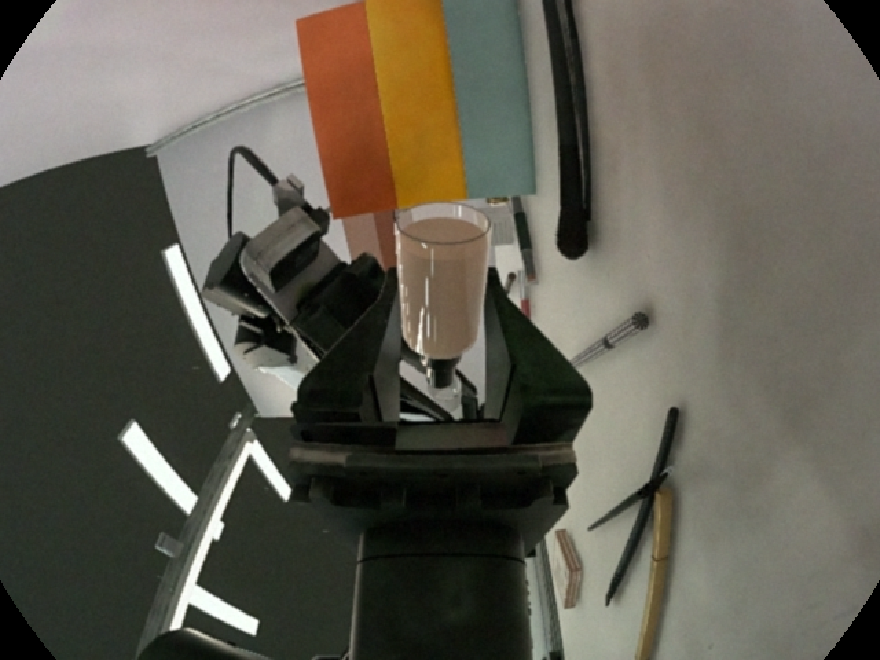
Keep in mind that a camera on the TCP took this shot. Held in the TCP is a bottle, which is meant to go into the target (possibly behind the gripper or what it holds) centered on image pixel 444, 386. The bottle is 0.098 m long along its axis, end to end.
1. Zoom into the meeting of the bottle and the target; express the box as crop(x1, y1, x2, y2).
crop(350, 260, 540, 450)
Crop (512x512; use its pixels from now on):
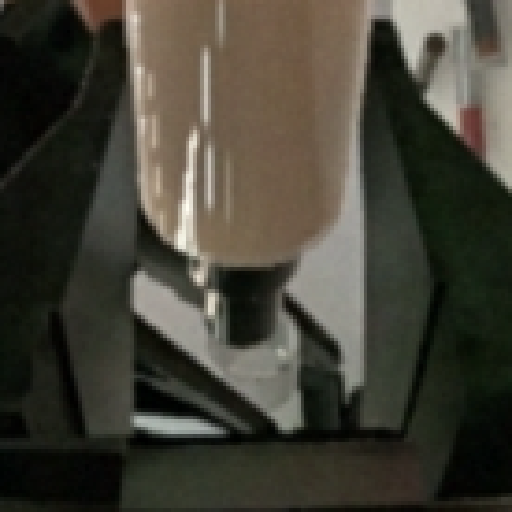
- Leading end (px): [241, 320]
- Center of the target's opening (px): [253, 340]
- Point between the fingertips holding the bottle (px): [249, 90]
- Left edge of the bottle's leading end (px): [203, 323]
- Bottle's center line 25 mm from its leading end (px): [243, 240]
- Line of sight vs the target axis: 24.2 degrees
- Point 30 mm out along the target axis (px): [245, 285]
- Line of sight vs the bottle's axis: 37.3 degrees
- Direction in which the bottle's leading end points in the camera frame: [-0.01, 0.71, 0.70]
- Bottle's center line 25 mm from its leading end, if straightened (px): [232, 263]
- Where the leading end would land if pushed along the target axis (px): [251, 379]
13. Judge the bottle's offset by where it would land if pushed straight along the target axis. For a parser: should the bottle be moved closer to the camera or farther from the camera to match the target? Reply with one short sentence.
It should be moved farther from the camera.
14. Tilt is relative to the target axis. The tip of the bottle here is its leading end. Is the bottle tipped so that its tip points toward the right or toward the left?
Its tip points toward the left.
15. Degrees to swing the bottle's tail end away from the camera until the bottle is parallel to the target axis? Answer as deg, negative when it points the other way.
-11.4
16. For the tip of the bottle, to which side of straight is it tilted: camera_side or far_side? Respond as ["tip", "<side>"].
["tip", "camera_side"]
